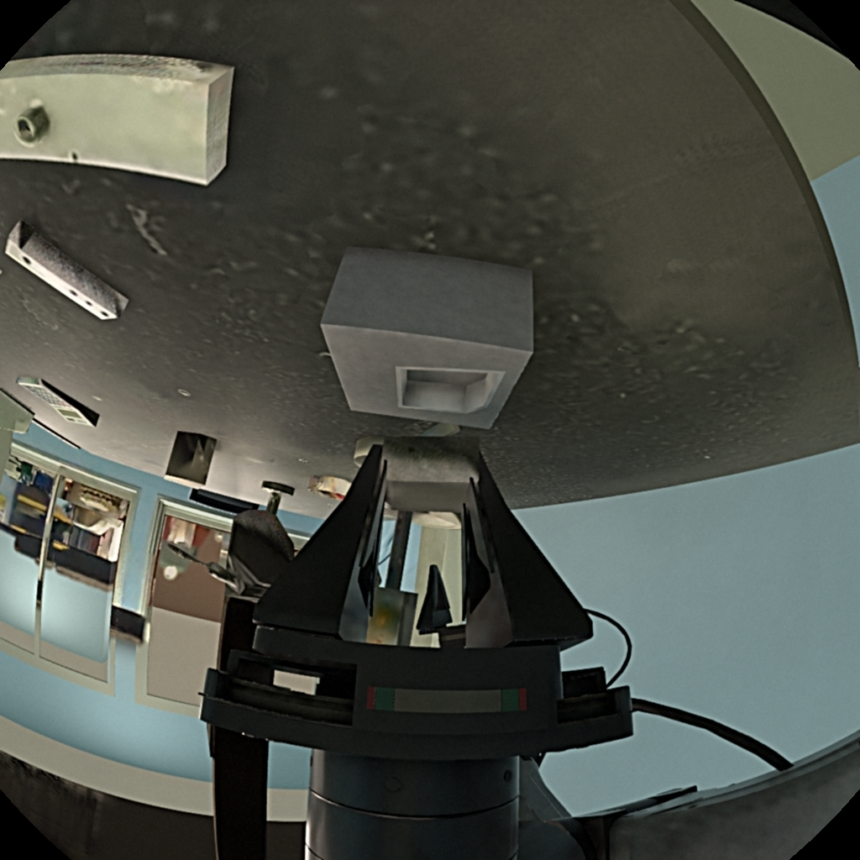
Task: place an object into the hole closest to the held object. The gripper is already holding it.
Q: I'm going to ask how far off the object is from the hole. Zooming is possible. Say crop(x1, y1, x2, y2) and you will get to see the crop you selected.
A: crop(350, 330, 580, 560)
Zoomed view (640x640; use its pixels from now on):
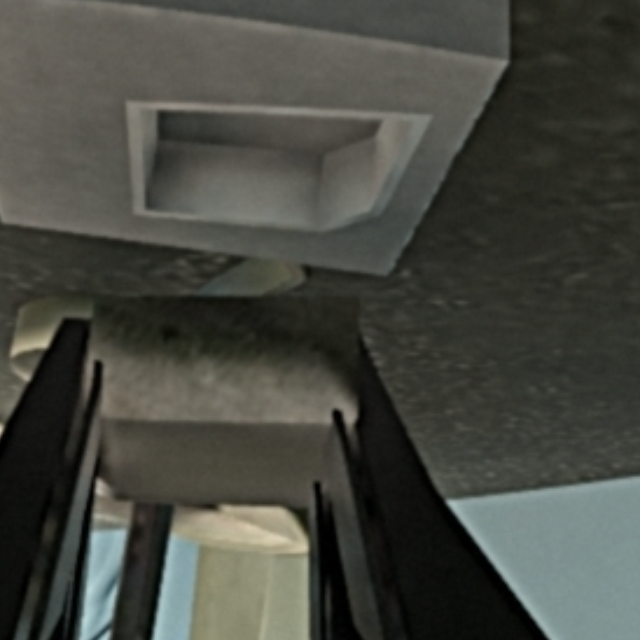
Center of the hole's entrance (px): (263, 170)
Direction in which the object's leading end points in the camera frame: [0.06, -0.93, 0.36]
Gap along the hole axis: 26 mm
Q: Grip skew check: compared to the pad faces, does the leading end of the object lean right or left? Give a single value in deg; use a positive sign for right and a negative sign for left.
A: 0.2
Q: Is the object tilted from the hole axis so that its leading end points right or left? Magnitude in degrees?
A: 4.1 degrees left
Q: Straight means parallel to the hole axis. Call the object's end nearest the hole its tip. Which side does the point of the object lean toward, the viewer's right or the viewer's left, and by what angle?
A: The viewer's left, 4.1°
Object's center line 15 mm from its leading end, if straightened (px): (203, 441)
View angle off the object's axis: 72.3 degrees
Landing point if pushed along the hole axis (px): (241, 167)
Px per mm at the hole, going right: 6.8
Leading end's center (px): (218, 335)
